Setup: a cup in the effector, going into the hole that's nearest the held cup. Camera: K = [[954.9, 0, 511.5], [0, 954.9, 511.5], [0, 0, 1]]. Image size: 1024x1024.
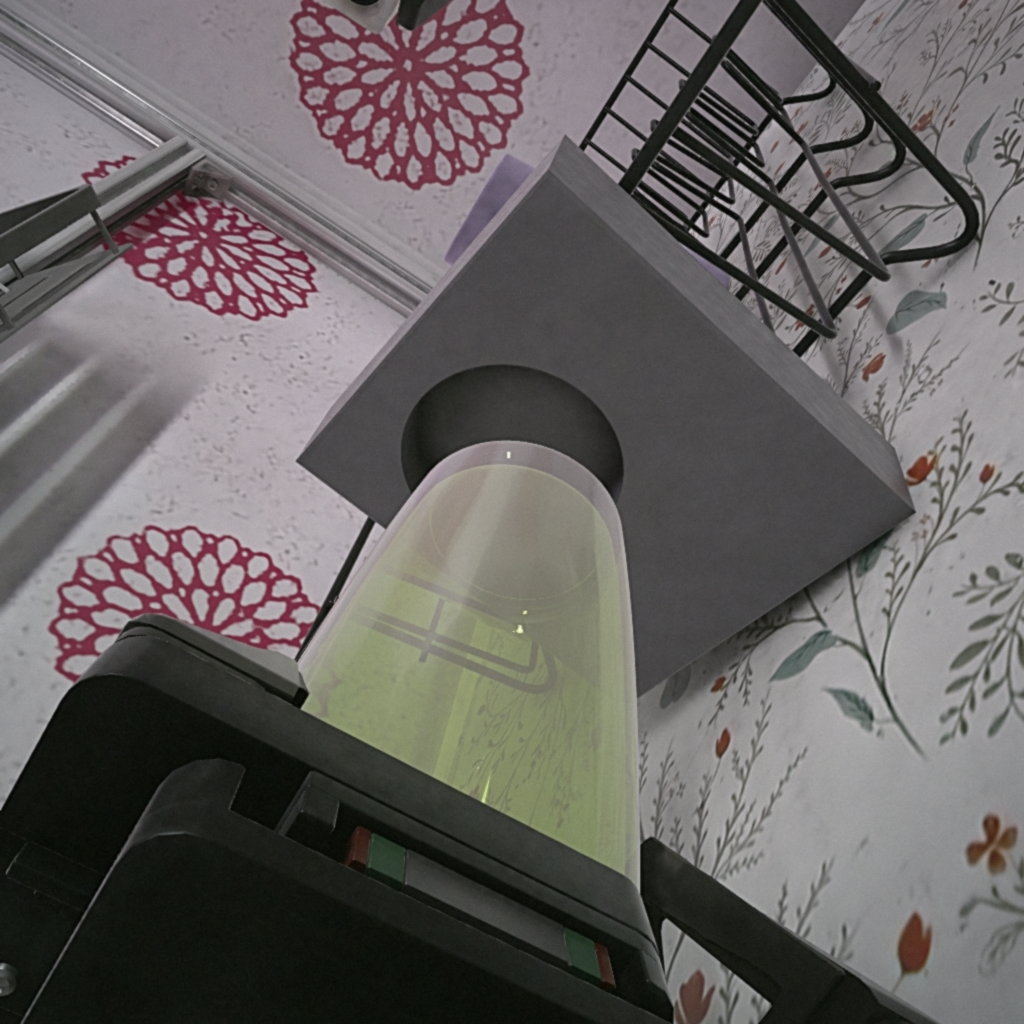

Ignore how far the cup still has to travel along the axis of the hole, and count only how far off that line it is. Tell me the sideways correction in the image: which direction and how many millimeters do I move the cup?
Left, 6.7 mm
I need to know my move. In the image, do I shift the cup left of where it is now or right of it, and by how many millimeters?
Left of it, 6.7 mm
